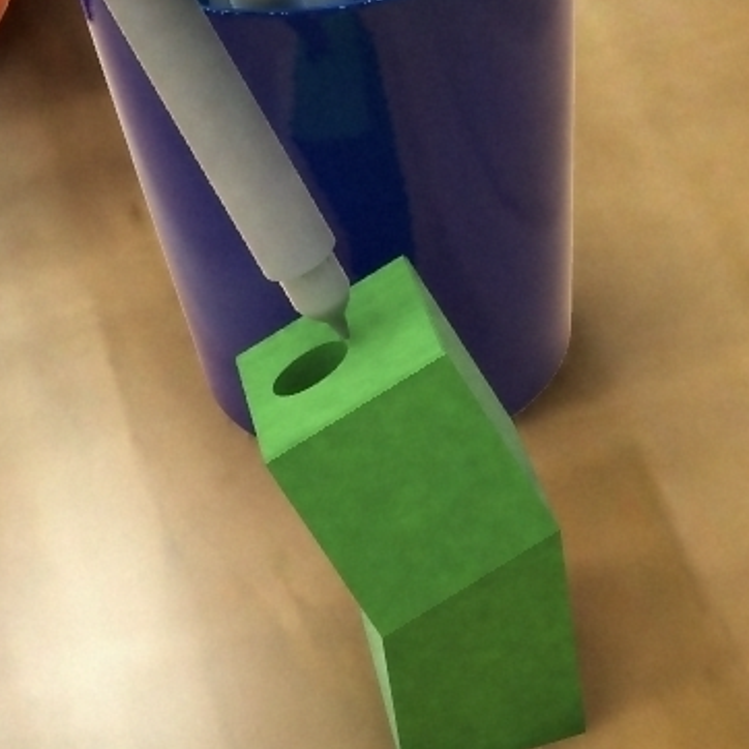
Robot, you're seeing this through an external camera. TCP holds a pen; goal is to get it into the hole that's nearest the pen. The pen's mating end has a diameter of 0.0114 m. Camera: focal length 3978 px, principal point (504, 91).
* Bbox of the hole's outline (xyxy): [272, 340, 347, 396]
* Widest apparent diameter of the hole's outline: 88 px
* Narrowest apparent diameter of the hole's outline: 32 px
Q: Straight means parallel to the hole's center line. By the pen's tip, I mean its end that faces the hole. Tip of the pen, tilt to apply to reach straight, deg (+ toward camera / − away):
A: 5°
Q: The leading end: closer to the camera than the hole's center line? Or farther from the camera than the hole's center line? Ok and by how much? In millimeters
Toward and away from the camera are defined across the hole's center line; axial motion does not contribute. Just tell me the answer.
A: 1.6 mm farther
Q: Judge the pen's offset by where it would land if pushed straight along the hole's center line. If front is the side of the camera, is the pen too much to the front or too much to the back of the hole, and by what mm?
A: Too much to the back, 1.6 mm.
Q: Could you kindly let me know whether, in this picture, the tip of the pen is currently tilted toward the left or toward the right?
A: The tip is tilted toward the left.
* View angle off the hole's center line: 68 deg
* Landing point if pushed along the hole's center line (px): (347, 338)
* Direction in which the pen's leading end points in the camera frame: [0.43, 0.80, 0.41]
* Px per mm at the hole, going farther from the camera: 2.5
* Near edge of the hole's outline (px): (319, 382)
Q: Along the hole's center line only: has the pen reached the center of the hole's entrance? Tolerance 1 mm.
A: Yes
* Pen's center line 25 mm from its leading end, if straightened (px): (258, 201)
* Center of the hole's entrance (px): (310, 368)
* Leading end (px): (347, 337)
